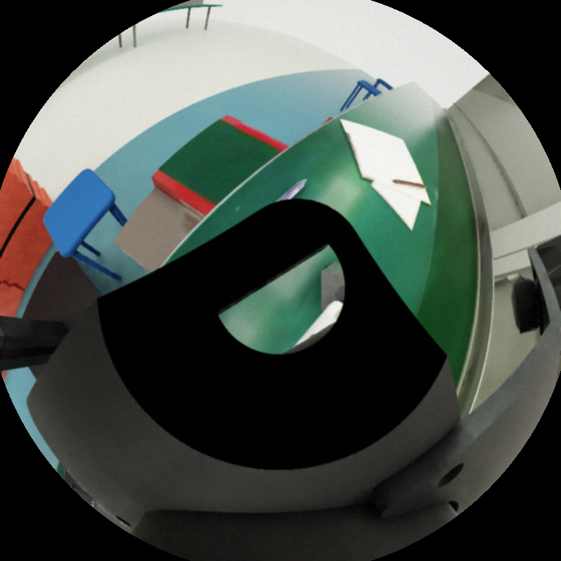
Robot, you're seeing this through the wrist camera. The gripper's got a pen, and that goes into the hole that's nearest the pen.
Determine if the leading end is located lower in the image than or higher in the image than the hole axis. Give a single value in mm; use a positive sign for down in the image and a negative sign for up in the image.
4.6

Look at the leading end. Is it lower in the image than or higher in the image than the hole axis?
lower
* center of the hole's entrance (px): (344, 295)
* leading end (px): (343, 299)
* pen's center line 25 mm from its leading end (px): (335, 311)
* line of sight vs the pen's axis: 30°
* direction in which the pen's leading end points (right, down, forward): [0.54, -0.33, 0.78]
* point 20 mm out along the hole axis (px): (338, 303)
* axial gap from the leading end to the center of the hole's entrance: 1.4 mm
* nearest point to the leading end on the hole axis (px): (344, 295)
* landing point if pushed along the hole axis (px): (344, 299)
